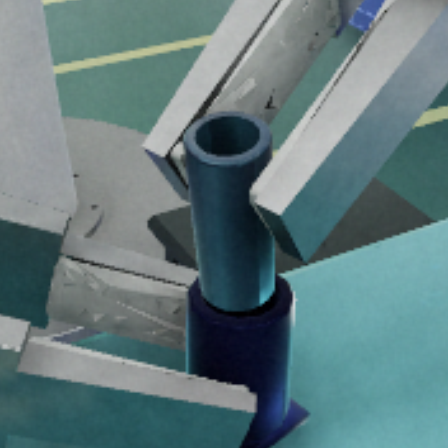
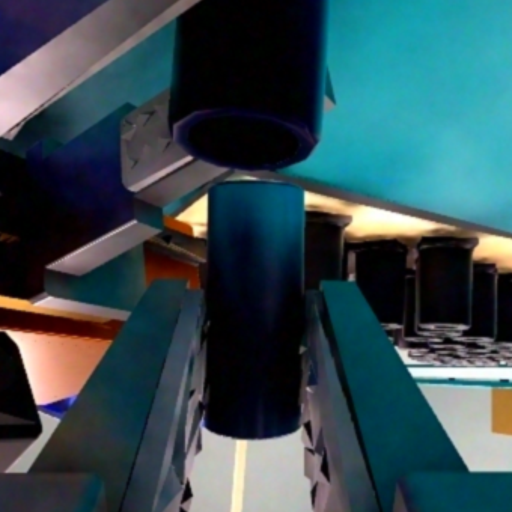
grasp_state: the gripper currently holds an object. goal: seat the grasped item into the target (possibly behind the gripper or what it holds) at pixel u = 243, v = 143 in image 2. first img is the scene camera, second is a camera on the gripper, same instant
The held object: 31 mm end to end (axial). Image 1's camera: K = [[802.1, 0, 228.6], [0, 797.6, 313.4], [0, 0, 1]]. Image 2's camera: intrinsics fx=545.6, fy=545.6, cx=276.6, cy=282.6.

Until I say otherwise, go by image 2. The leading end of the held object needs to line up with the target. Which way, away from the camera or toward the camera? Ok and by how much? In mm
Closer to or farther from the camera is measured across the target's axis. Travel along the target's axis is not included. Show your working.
Image 2: leading end at (256, 188), target at (243, 143)
Image 1: leading end at (238, 285), target at (240, 291)
Let g be the gap along the axis, d the offset away from image 2's camera, and s the offset to the right in image 2
s ≈ 2.1 mm
In image 2 it looks 5.4 mm out along the axis: 0.91 g + 0.41 d - 0.01 s = 5.4
In image 1 it looks 1.1 mm out along the axis: 0.78 g - 0.48 d - 0.4 s = 1.1
Solving: g = 4.5 mm, d = 3.3 mm
Answer: Toward, 3.3 mm

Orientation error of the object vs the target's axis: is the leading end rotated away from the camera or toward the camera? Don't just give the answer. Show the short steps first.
If it were straight, the object would be seen about 70° from end-on
It's seen about 80° from end-on
Its back end leans 80 - 70 = 10° away from the camera, so its leading end points toward the camera
Answer: Toward

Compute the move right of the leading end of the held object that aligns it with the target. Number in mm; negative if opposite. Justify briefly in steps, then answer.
Leading end at (256, 188), target at (243, 143)
Gap along the axis ≈ 4.5 mm
Pushed straight in, it lands at (258, 155)
Its miss has a component of 16.4 px right
Scale that way ≈ 7.84 px/mm
Offset = 16.4 / 7.84 = 2.1 mm
Answer: -2.1

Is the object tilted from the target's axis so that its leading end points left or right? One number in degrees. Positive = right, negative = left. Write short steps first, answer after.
Leading end at (256, 188)
30 mm back along its center line: (253, 419)
If it were straight, that would be at (237, 426)
The difference has a component of 15.7 px right
At about 8.04 px/mm, that's 15.7 / 8.04 = 2.0 mm
Its back end leans asin(2.0 / 30) = 4° that way, so its leading end points left
Answer: -4
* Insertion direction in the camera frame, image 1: [-0.01, 0.77, 0.64]
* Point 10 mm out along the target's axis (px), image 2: (237, 220)
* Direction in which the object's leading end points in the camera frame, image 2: [0.01, -1.00, 0.00]
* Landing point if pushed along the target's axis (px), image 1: (237, 305)

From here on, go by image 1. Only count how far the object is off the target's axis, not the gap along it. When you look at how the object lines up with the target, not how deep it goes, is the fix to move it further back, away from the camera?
Yes
